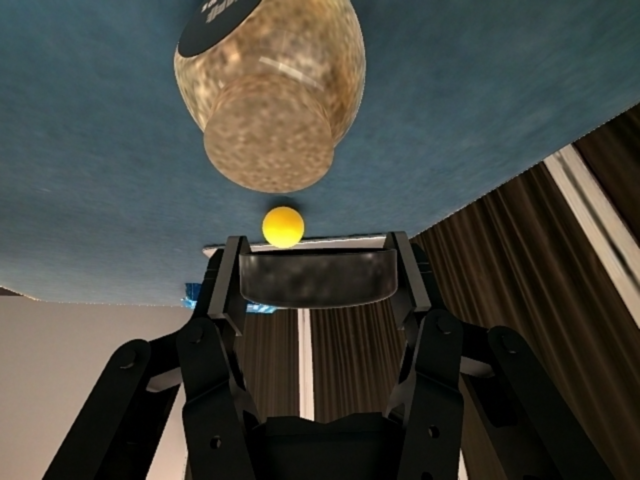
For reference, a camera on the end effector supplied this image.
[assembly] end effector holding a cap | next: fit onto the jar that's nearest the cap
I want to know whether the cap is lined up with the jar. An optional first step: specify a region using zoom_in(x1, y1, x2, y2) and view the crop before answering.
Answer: zoom_in(180, 20, 550, 390)
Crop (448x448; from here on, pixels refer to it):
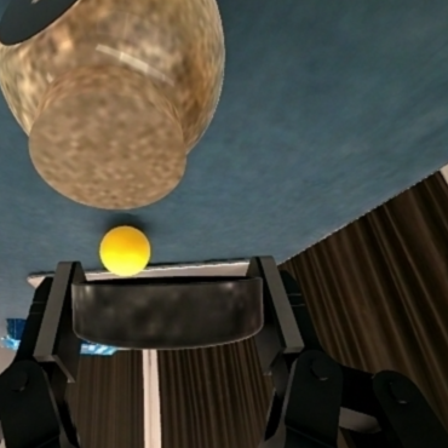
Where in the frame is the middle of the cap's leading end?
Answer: (167, 279)
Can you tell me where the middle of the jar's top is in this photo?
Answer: (111, 164)
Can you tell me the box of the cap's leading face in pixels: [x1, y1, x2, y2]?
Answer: [72, 275, 261, 285]
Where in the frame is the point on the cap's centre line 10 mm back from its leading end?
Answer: (167, 307)
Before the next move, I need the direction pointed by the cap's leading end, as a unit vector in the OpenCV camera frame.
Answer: [-0.03, -1.00, 0.00]
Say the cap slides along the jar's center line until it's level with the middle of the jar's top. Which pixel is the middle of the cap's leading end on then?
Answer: (162, 193)
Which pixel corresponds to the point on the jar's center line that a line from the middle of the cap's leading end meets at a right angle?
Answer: (107, 259)
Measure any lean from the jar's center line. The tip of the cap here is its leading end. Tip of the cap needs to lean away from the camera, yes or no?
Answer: Yes
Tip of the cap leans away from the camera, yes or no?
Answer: No
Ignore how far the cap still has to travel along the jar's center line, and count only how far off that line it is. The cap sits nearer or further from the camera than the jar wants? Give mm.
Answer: Further, 15.5 mm.
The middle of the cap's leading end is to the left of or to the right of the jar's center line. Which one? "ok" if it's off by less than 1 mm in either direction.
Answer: Right
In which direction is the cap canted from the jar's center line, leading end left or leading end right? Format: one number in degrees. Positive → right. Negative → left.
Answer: -1
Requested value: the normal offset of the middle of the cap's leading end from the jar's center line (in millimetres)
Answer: 24.9
